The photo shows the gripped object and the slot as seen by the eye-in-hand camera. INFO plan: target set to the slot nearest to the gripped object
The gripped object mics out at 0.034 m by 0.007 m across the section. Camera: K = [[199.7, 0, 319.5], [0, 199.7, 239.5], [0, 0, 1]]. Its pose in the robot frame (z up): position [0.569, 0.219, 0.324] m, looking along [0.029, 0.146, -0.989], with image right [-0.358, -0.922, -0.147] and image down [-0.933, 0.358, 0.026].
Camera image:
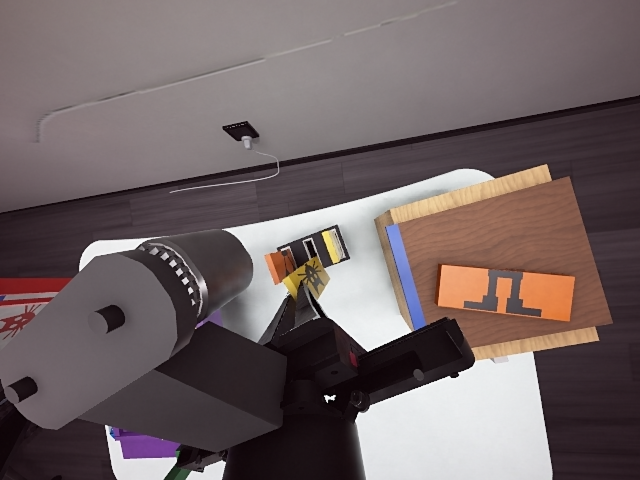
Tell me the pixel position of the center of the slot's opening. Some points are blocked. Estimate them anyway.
[312, 253]

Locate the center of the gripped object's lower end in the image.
[321, 268]

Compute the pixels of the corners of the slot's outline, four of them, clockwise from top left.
[304, 241], [310, 239], [320, 264], [313, 267]

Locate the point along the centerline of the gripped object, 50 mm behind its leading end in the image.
[310, 280]

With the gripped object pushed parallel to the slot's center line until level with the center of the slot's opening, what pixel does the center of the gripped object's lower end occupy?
[323, 265]

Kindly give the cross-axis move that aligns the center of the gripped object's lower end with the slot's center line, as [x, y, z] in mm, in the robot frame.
[21.6, 8.2, 0.0]

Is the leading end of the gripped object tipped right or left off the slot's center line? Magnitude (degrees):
right, 5°

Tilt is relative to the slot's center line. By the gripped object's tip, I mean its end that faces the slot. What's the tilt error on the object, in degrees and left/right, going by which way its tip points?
5° right

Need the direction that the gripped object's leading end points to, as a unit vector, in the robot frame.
[0.04, -0.11, -0.99]

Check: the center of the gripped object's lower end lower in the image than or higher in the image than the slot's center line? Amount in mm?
lower, 17.2 mm

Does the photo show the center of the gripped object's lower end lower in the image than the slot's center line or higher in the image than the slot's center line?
lower

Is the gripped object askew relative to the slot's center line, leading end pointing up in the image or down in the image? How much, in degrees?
up, 4°

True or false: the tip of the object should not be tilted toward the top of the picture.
True

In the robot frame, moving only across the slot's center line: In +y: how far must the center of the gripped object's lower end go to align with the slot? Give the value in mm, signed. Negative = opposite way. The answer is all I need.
8.2

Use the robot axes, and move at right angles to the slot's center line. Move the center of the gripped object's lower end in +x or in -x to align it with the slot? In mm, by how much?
+x, 21.6 mm

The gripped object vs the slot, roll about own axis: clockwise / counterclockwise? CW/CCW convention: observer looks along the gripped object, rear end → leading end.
counterclockwise
